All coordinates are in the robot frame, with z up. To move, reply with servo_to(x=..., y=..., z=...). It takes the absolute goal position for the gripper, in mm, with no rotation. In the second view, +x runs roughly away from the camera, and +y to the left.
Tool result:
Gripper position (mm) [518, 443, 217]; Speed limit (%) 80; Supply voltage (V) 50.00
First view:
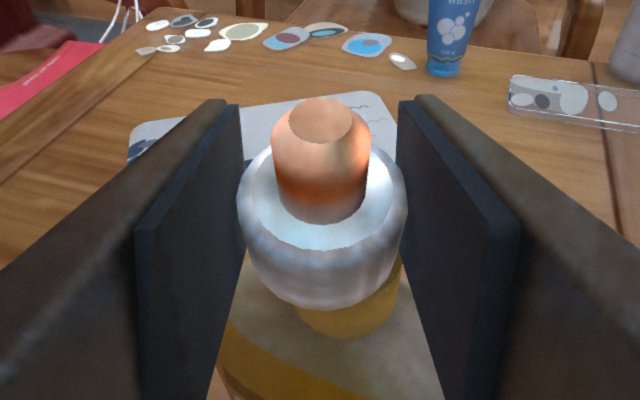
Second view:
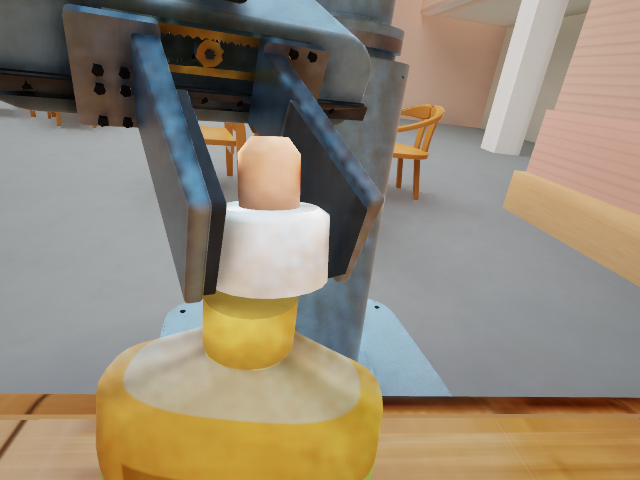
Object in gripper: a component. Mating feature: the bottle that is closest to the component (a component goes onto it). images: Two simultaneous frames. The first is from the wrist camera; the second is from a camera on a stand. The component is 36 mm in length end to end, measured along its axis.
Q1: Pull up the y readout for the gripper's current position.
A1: 443 mm

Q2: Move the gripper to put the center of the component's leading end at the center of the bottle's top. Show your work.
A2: Now at [518, 443, 217]
Move by [-2, 4, -4]
x: 518 - 2 = 516
y: 443 + 4 = 447
z: 217 - 4 = 213
=> servo_to(x=516, y=447, z=213)

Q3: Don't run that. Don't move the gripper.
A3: servo_to(x=518, y=443, z=217)
